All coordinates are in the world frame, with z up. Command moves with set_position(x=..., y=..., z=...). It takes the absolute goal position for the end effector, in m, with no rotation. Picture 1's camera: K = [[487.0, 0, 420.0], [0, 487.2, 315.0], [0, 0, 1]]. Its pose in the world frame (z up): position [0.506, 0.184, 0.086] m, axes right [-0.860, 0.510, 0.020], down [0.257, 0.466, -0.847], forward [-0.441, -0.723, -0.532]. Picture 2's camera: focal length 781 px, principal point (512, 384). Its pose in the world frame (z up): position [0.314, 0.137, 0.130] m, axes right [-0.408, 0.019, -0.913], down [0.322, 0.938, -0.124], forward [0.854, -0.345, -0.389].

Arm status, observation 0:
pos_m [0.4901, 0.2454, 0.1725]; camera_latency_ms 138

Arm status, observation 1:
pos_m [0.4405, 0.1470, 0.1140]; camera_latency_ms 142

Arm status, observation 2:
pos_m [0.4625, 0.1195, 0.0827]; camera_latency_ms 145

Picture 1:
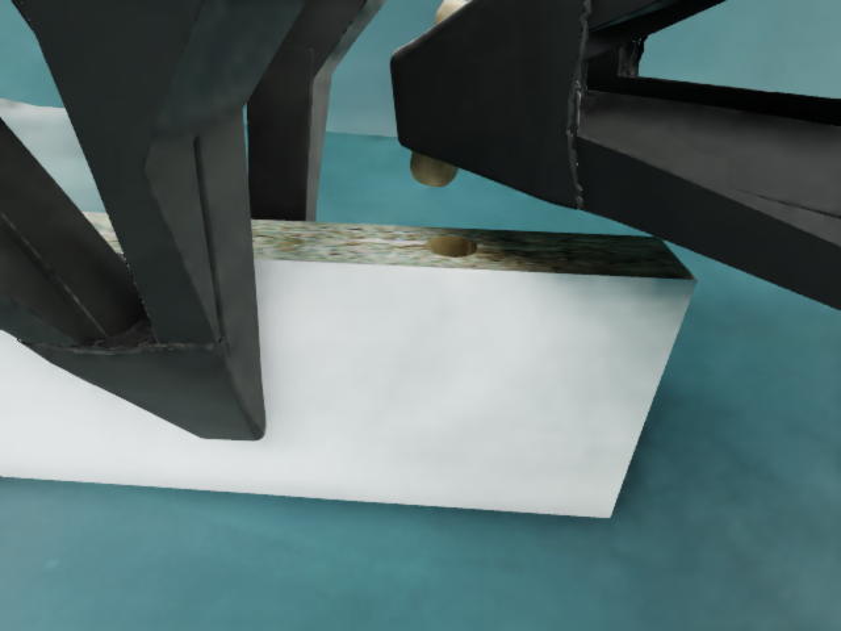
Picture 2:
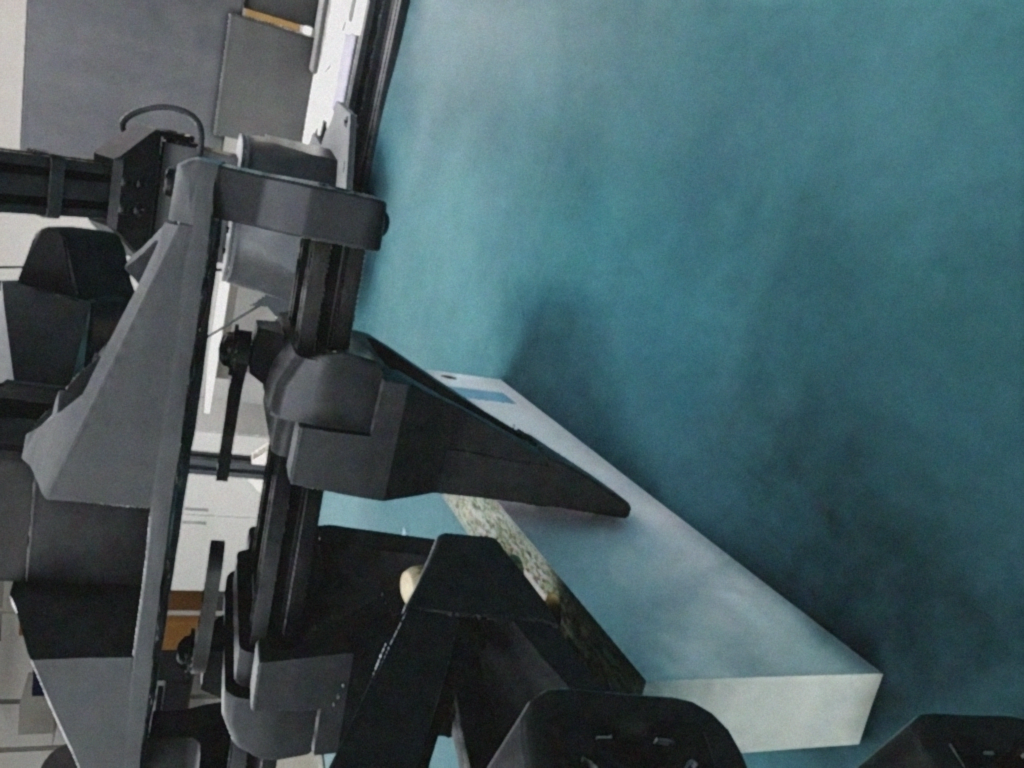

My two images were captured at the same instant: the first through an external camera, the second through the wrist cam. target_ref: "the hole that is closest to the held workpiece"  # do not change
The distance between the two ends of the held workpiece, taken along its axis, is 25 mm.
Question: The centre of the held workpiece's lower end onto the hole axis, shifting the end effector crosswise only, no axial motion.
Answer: set_position(x=0.4635, y=0.1276, z=0.0827)

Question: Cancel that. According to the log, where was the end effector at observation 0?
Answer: [0.4901, 0.2454, 0.1725]

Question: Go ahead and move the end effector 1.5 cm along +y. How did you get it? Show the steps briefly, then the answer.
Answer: Now at [0.4625, 0.1195, 0.0827]
Move by [0.0000, 0.0150, 0.0000]
x: 0.4625 + 0.0000 = 0.4625
y: 0.1195 + 0.0150 = 0.1345
z: 0.0827 + 0.0000 = 0.0827
So: set_position(x=0.4625, y=0.1345, z=0.0827)
